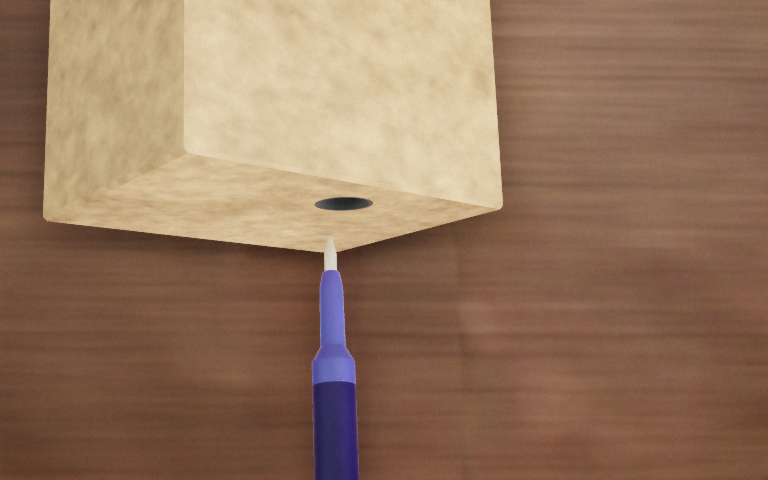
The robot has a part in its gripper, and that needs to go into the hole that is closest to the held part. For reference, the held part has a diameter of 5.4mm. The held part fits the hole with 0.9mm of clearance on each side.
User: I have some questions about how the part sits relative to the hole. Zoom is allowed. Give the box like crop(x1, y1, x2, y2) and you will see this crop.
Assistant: crop(120, 120, 460, 460)
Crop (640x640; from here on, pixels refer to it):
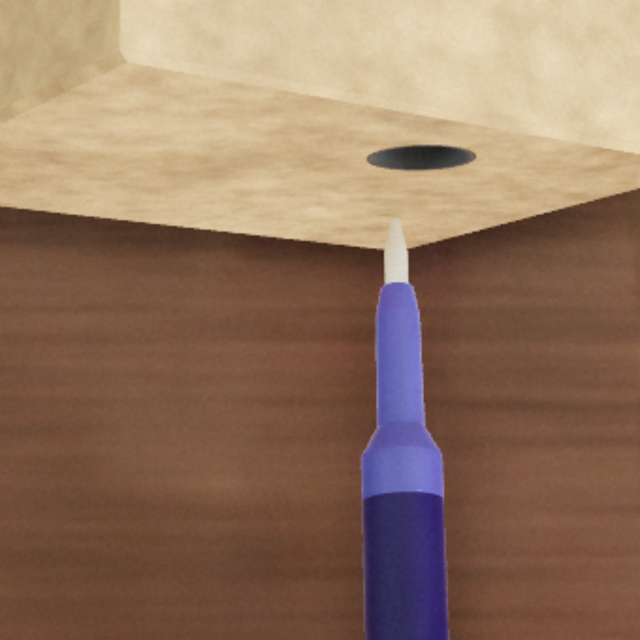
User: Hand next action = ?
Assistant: Tilt the part's tail end 10.9 deg to the far side, pivoting on its leading end. Move the part 2.0 mm right and 2.7 mm to the far side. Then slide it straight in.
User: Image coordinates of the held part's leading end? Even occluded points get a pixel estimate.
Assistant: (395, 219)
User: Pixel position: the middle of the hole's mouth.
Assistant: (421, 158)
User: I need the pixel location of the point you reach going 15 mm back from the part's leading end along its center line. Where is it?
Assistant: (400, 427)
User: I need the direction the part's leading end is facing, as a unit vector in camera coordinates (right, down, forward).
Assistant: [-0.05, -0.93, 0.38]
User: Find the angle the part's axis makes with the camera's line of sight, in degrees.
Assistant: 67.6
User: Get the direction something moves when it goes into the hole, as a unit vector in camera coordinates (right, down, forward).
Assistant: [-0.04, -0.98, 0.19]
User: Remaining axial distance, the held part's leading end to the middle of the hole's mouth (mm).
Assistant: 5.0 mm
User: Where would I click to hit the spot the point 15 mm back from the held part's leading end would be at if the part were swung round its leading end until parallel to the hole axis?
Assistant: (400, 434)
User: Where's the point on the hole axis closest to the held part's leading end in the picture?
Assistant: (423, 226)
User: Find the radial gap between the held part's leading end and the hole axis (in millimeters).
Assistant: 3.4
